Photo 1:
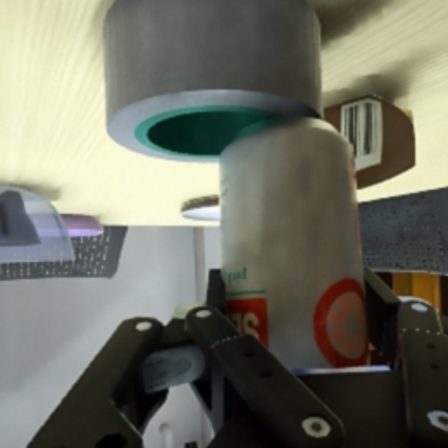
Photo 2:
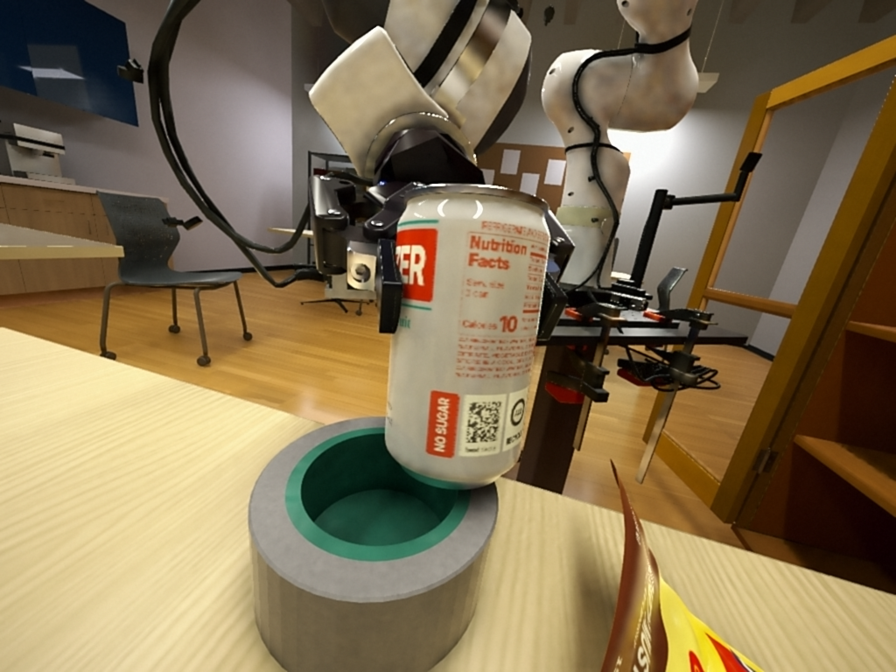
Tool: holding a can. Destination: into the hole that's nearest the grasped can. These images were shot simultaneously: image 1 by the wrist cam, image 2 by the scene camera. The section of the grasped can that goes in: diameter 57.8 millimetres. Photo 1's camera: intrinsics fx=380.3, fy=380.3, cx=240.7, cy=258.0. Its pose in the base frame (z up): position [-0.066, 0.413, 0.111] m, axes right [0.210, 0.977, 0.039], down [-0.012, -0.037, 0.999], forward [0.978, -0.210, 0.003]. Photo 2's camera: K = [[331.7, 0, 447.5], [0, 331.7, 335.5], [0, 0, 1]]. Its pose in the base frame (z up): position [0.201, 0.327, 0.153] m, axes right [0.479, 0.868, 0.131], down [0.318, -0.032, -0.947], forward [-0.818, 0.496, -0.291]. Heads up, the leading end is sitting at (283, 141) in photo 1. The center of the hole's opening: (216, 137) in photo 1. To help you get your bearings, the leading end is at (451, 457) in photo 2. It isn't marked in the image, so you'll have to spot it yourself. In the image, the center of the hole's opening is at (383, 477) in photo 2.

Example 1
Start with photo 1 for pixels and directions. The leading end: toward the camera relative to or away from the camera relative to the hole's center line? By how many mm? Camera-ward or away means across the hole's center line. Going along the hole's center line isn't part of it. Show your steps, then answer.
Photo 1: leading end at (283, 141), hole at (216, 137)
Photo 2: leading end at (451, 457), hole at (383, 477)
Let g be the gap along the axis, d the offset away from photo 1's camera, and s the offset to the right in photo 1
s ≈ 29.4 mm
In photo 1 it looks 2.6 mm out along the axis: 0.95 g + 0.3 d - 0.03 s = 2.6
In photo 2 it looks 8.8 mm out along the axis: 0.76 g - 0.64 d + 0.13 s = 8.8
Solving: g = 4.5 mm, d = -2.5 mm
Answer: Toward, 2.5 mm

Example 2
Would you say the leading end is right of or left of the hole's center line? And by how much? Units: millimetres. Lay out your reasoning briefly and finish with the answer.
Leading end at (283, 141), hole at (216, 137)
Gap along the axis ≈ 4.3 mm
Pushed straight in, it lands at (283, 132)
Its miss has a component of 66.6 px right
Scale that way ≈ 2.27 px/mm
Offset = 66.6 / 2.27 = 29.3 mm
Answer: Right, 29.3 mm

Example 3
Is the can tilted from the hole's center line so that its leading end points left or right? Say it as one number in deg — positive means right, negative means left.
0

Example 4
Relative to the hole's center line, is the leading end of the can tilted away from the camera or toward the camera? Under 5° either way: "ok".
Away
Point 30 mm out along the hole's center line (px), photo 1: (219, 204)
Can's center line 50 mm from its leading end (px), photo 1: (289, 255)
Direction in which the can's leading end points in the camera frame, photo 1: [-0.03, -0.99, 0.13]
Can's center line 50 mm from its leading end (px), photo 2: (461, 344)
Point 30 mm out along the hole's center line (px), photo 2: (389, 411)
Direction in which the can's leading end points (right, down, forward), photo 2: [-0.09, 0.98, 0.17]
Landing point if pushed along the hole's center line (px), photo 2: (449, 465)

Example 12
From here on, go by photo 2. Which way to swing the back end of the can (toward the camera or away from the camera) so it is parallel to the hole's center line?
Toward

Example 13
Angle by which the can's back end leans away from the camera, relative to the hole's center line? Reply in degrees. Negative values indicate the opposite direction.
7
